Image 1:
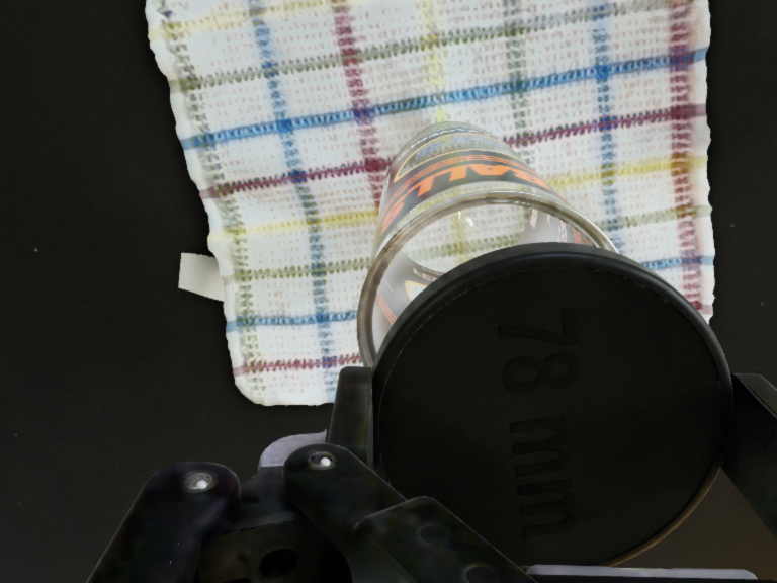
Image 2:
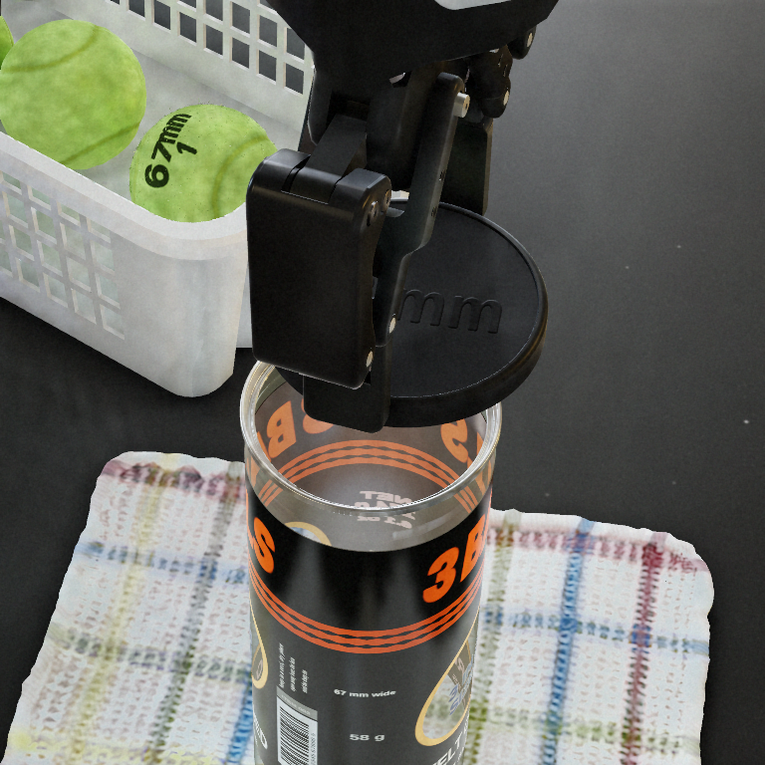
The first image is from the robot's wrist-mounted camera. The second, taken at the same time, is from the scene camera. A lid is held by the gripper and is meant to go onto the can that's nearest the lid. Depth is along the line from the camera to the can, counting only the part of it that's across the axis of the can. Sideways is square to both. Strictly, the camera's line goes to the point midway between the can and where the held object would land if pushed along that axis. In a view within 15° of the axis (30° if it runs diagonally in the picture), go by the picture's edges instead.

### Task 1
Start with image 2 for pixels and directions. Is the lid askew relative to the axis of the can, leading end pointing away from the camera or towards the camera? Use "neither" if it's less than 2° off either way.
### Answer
neither
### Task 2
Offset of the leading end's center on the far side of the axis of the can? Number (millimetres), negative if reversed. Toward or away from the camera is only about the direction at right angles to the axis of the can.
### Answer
4.3
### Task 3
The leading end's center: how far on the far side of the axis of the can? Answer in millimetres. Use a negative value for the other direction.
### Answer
4.3
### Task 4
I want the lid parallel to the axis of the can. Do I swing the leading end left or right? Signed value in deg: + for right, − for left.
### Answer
-0.3
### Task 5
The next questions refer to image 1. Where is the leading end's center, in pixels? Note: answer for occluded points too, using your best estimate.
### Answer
(540, 410)
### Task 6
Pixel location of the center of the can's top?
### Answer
(495, 329)
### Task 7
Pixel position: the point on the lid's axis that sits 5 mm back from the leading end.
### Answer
(544, 421)
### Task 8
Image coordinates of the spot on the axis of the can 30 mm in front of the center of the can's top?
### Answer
(511, 379)
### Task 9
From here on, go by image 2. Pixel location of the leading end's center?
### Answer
(403, 319)
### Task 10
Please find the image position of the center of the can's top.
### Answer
(371, 407)
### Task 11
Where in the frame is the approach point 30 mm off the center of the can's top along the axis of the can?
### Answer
(373, 337)
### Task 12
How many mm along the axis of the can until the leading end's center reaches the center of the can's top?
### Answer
33.2 mm
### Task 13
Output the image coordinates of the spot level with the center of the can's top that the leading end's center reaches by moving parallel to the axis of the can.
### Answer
(399, 397)
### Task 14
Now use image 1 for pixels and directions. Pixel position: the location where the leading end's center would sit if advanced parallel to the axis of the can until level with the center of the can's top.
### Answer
(518, 351)
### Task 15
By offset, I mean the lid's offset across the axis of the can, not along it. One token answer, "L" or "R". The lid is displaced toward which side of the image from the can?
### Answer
R
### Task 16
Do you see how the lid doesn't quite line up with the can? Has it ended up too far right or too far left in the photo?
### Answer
It's ended up too far right.
